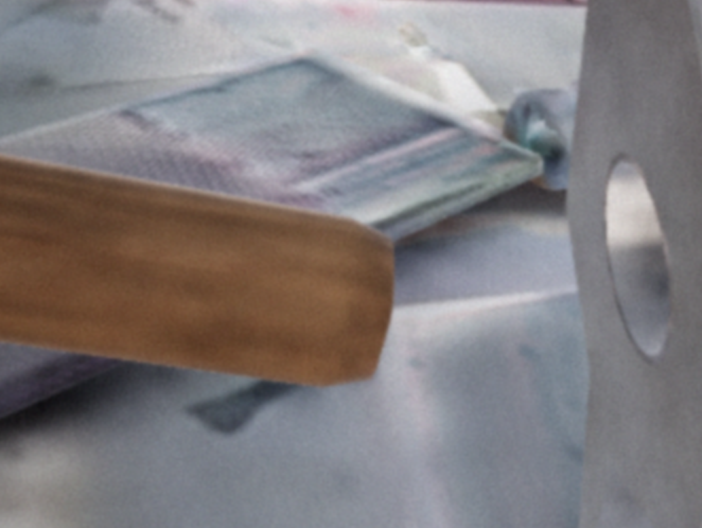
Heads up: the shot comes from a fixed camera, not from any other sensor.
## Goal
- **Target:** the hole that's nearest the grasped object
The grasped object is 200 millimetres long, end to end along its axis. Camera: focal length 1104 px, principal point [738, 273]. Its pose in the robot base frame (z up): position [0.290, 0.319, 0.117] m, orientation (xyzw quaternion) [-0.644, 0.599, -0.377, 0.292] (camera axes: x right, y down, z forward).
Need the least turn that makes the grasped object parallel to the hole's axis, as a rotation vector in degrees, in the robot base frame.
[-14, -5, 5]
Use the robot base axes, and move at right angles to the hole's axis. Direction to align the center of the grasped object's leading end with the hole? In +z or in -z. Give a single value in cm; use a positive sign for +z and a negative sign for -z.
1.02
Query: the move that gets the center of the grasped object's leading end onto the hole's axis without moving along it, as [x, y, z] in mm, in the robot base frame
[-8.3, -3.0, 10.2]
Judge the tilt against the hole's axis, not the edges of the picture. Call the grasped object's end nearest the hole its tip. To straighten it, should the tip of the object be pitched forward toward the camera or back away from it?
The tip should be pitched forward toward the camera.
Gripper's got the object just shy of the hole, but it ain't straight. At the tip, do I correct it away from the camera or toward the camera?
Toward
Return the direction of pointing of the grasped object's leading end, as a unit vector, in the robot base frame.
[0.25, -0.94, -0.25]
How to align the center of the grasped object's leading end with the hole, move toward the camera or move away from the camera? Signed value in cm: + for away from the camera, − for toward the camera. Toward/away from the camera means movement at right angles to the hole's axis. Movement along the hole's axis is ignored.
-1.31
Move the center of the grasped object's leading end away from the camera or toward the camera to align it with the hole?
toward
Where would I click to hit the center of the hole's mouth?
[635, 257]
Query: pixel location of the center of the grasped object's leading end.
[390, 308]
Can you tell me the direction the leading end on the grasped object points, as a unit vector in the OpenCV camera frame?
[0.89, 0.18, 0.41]
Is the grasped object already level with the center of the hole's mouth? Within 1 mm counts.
no
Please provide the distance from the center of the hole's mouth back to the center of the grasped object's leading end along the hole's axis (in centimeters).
2.37 cm
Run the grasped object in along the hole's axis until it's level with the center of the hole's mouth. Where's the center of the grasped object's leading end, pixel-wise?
[606, 289]
